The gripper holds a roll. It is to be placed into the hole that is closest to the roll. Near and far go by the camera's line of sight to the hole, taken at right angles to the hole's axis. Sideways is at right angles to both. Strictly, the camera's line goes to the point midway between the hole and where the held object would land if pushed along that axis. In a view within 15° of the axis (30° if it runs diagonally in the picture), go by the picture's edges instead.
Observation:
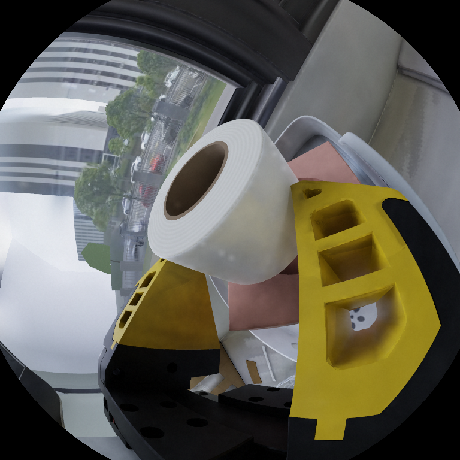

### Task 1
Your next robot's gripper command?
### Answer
Shift the roll 17.7 mm toward the top of the picture and 3.0 mm to the near side. Then guide it straight in.
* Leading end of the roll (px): (252, 223)
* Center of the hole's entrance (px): (294, 220)
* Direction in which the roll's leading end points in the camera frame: [0.63, 0.41, 0.66]
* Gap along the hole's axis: 20.8 mm
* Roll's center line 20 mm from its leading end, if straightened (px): (227, 204)
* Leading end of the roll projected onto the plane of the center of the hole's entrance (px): (270, 238)
